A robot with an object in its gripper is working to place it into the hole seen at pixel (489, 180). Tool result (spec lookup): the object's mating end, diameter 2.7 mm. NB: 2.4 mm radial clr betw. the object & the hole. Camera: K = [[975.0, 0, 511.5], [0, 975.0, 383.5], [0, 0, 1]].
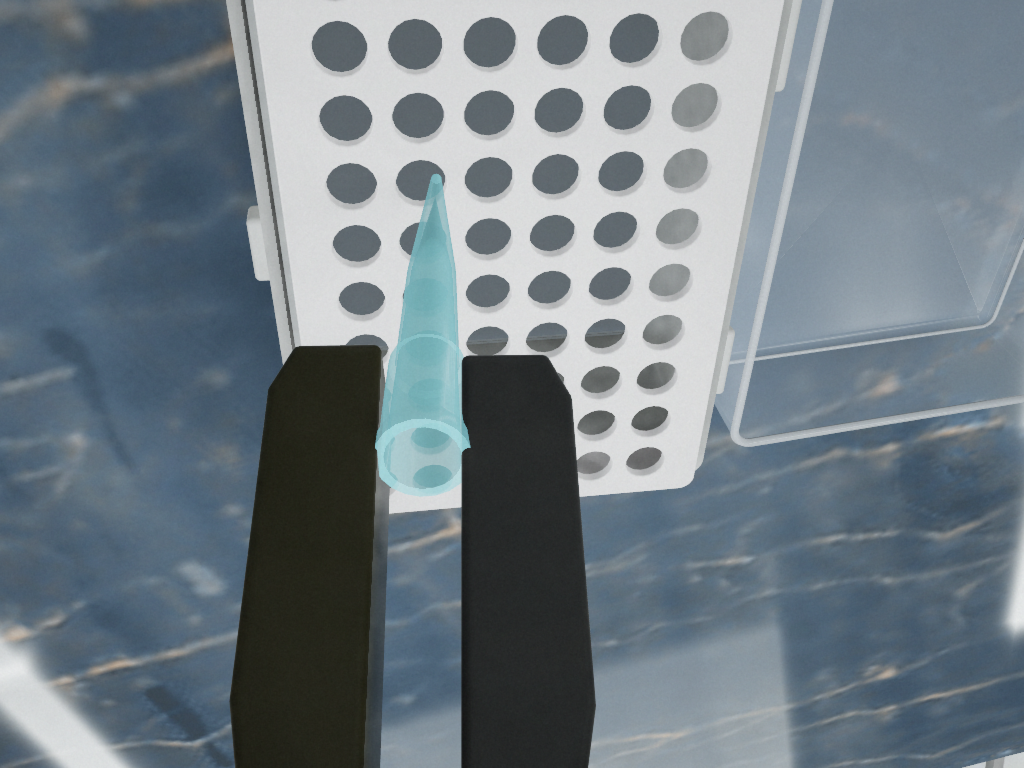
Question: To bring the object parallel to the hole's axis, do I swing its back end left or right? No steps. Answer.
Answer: Right
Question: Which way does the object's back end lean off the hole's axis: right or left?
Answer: Left
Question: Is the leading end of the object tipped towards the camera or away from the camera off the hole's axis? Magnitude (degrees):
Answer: Away, 5.9 deg
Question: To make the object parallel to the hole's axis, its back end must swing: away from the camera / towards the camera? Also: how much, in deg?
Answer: Away, 5.9 deg
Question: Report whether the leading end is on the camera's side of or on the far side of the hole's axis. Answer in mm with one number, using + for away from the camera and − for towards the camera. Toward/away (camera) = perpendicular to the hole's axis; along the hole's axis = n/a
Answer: -2
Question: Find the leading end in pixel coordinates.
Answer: [436, 178]
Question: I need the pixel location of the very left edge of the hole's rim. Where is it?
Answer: [465, 186]
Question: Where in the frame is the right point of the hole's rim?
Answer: [514, 175]
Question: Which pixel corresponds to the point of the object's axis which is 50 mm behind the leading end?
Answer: [427, 349]
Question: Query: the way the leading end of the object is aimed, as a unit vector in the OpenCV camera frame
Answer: [-0.05, -0.55, 0.83]
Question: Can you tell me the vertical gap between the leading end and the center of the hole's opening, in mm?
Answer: 0 mm
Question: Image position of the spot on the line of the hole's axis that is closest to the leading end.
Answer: [489, 181]
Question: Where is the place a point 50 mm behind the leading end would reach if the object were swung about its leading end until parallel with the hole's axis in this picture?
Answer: [472, 379]
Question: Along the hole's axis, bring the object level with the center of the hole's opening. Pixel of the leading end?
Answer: [436, 178]
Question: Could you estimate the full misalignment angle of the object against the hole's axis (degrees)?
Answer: 7.4 deg
